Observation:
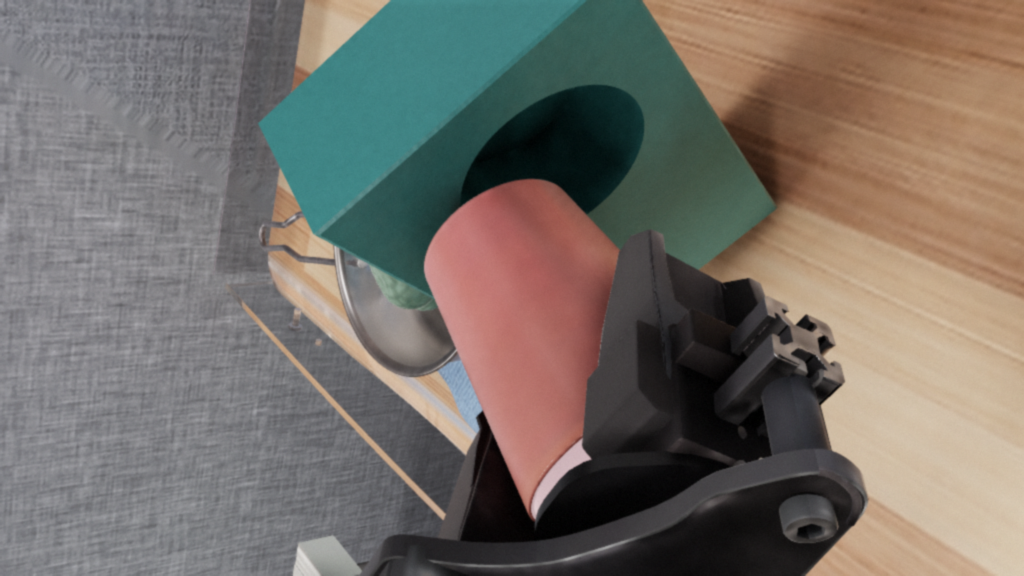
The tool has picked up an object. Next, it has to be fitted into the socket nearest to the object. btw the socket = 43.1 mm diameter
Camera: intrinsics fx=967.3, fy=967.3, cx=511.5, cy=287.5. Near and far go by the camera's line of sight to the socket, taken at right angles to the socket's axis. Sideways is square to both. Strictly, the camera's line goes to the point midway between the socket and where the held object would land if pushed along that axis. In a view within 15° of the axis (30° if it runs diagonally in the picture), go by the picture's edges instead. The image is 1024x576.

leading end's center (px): (497, 239)
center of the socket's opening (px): (554, 169)
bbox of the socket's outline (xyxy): [460, 85, 643, 243]
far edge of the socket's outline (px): (582, 217)
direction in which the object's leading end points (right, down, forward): [-0.46, -0.71, 0.53]
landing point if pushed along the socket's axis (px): (476, 206)
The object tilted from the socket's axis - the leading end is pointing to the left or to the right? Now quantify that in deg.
left, 0.8 deg
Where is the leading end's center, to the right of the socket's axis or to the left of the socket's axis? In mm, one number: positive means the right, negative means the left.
-18
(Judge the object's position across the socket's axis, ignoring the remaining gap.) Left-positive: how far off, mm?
18 mm
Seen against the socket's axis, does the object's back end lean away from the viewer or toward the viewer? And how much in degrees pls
toward, 0.7 deg
